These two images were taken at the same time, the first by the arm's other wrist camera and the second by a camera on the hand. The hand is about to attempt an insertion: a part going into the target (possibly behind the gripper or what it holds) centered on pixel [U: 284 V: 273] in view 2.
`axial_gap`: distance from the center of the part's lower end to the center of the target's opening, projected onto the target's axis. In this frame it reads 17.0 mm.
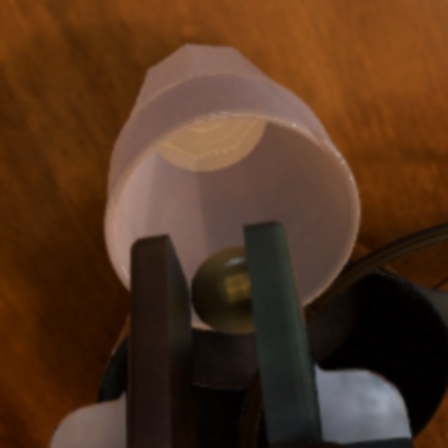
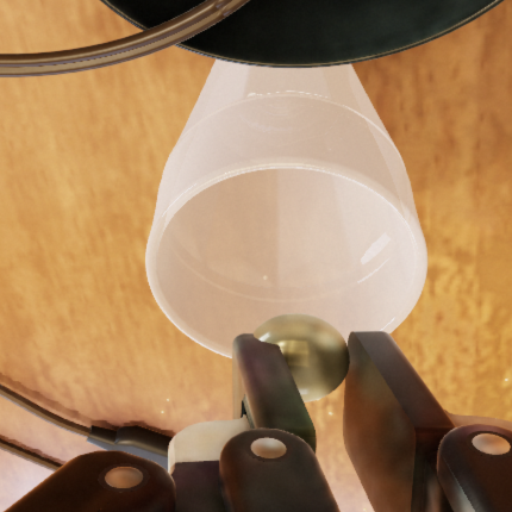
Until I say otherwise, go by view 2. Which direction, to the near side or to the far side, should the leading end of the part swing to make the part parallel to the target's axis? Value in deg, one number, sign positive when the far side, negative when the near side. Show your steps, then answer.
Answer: If it were straight, the part would be seen about 46° from end-on
It's seen about 43° from end-on
Its tail end leans 46 - 43 = 3° to the near side, so its leading end points to the far side
=> -3

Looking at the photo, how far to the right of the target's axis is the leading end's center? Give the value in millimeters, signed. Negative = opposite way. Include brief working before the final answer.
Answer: Leading end at (296, 343), target at (284, 273)
Gap along the axis ≈ 17.0 mm
Pushed straight in, it lands at (294, 275)
Its miss has a component of 10.7 px right
Scale that way ≈ 5.56 px/mm
Offset = 10.7 / 5.56 = 1.9 mm
=> +1.9

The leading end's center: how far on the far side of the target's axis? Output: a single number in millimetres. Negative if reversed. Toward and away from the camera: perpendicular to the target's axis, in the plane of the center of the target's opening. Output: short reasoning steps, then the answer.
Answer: View 2: leading end at (296, 343), target at (284, 273)
View 1: leading end at (235, 279), target at (234, 229)
Let g be the gap along the axis, d the offset away from view 2's camera, and s the offset to the right in view 2
s ≈ 1.9 mm
In view 2 it looks 11.9 mm out along the axis: 0.67 g + 0.74 d - 0.01 s = 11.9
In view 1 it looks 8.7 mm out along the axis: 0.53 g - 0.84 d + 0.06 s = 8.7
Solving: g = 17.1 mm, d = 0.6 mm
=> +0.6

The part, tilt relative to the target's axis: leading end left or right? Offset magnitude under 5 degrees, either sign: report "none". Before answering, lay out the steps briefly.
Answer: Leading end at (296, 343)
10 mm back along its center line: (297, 387)
If it were straight, that would be at (297, 389)
The difference has a component of 0.8 px left
At about 6.31 px/mm, that's 0.8 / 6.31 = 0.1 mm
Its tail end leans asin(0.1 / 10) = 1° that way, so its leading end points right
=> none
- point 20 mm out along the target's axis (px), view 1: (249, 287)
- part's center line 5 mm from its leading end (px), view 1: (240, 296)
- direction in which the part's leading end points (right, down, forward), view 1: [-0.12, -0.48, 0.87]
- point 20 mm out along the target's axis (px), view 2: (285, 354)
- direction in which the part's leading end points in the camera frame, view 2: [0.13, -0.57, 0.81]
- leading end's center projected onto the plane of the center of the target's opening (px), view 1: (223, 229)
